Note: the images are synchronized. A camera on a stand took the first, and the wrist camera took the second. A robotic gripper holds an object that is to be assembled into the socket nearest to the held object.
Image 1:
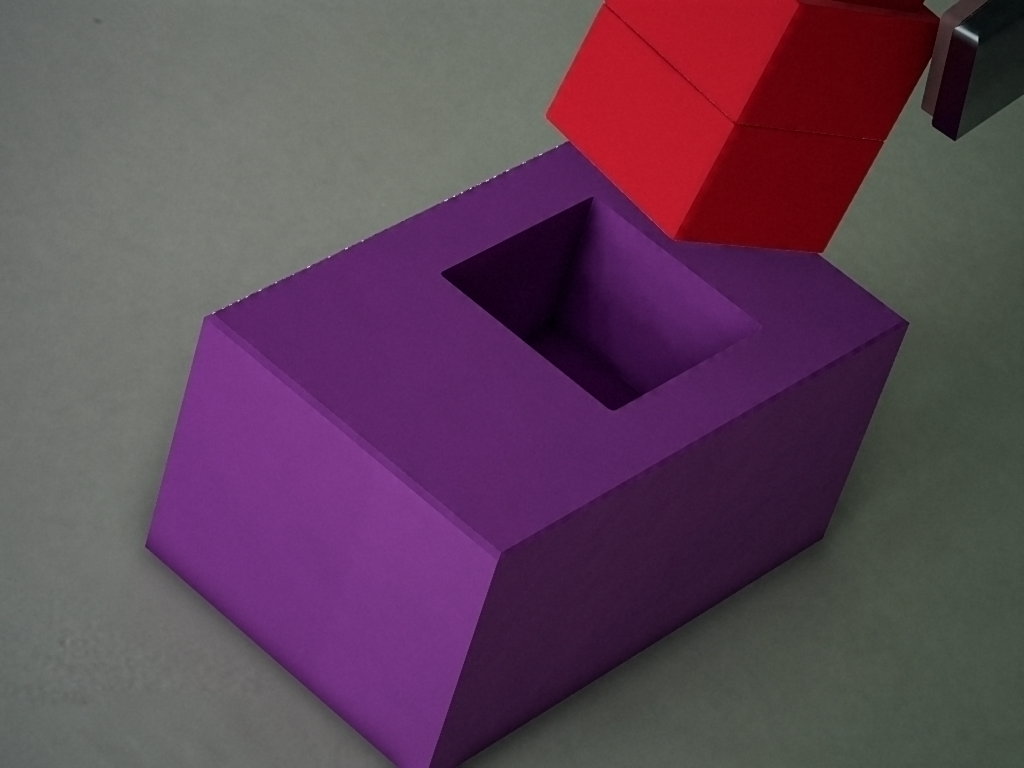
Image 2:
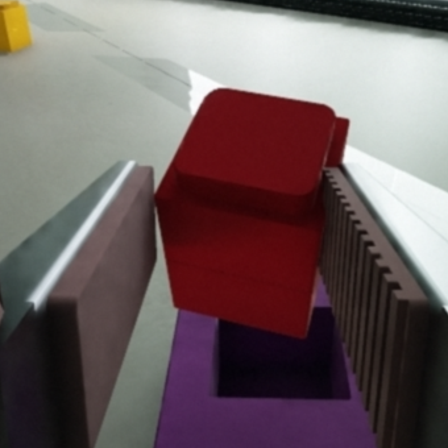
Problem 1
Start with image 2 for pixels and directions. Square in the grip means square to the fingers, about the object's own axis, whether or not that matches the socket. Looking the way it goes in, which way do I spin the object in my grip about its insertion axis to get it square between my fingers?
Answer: Counterclockwise
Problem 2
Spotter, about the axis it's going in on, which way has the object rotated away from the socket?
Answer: Clockwise
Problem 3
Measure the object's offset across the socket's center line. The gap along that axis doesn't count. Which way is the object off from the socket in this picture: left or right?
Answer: left
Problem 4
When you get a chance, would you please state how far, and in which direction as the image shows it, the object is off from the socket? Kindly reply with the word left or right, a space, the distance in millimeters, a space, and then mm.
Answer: left 6.4 mm
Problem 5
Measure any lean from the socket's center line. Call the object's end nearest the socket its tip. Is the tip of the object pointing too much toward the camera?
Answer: No
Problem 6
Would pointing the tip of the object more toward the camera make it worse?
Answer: No
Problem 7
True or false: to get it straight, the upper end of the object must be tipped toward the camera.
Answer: False
